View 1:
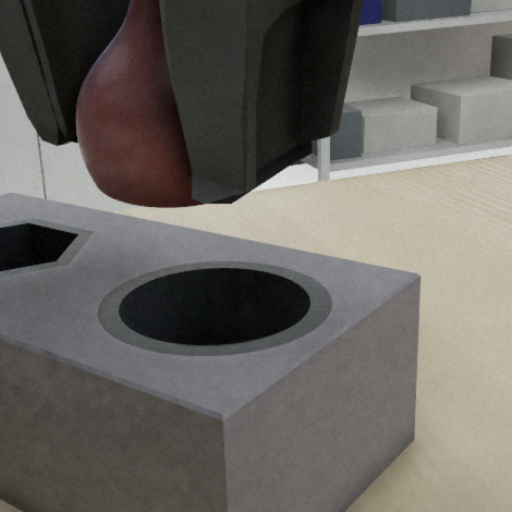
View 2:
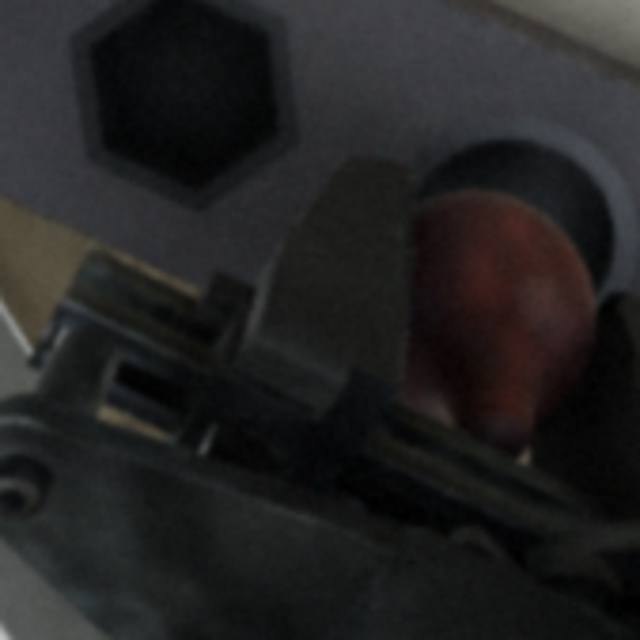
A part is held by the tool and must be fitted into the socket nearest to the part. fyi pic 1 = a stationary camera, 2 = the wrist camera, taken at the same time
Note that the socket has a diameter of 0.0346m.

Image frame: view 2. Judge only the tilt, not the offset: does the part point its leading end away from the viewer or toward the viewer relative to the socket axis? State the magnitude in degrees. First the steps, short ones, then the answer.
Leading end at (470, 278)
30 mm back along its center line: (488, 396)
If it were straight, that would be at (472, 364)
The difference has a component of 33.7 px away from the viewer
At about 7.86 px/mm, that's 33.7 / 7.86 = 4.3 mm
Its back end leans asin(4.3 / 30) = 8° that way, so its leading end points toward the viewer
Final answer: Toward, 8 degrees

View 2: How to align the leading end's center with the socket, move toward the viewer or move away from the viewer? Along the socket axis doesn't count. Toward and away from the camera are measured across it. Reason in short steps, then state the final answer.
View 2: leading end at (470, 278), socket at (508, 241)
View 1: leading end at (173, 173), socket at (213, 302)
Let g be the gap along the axis, d the offset away from view 2's camera, and s the offset to the right in view 2
s ≈ -6.3 mm
In view 2 it looks 4.7 mm out along the axis: 0.31 g + 0.95 d + 0.05 s = 4.7
In view 1 it looks 23.0 mm out along the axis: 0.92 g - 0.39 d - 0.06 s = 23.0
Solving: g = 23.6 mm, d = -2.4 mm
Final answer: Away

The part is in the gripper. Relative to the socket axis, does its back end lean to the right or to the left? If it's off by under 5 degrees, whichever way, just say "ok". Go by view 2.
ok
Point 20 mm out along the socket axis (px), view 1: (208, 196)
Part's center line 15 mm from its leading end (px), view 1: (170, 90)
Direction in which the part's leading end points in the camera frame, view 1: [0.04, 0.87, 0.49]
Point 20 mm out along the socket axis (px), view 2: (514, 283)
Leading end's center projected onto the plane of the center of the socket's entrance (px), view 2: (469, 230)
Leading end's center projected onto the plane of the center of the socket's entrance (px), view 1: (181, 297)
